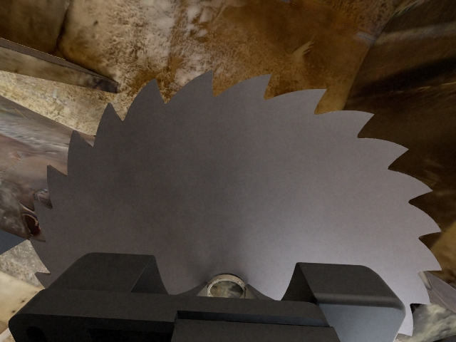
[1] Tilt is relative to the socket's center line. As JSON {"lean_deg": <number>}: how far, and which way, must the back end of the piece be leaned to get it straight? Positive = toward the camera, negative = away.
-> {"lean_deg": 4}
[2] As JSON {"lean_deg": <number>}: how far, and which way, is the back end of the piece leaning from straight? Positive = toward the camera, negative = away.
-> {"lean_deg": -4}
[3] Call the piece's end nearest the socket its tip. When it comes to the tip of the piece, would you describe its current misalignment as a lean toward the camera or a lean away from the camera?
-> Toward
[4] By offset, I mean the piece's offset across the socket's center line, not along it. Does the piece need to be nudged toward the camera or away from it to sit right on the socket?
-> Away from it
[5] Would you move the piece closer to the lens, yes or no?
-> No
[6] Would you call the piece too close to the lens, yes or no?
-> Yes
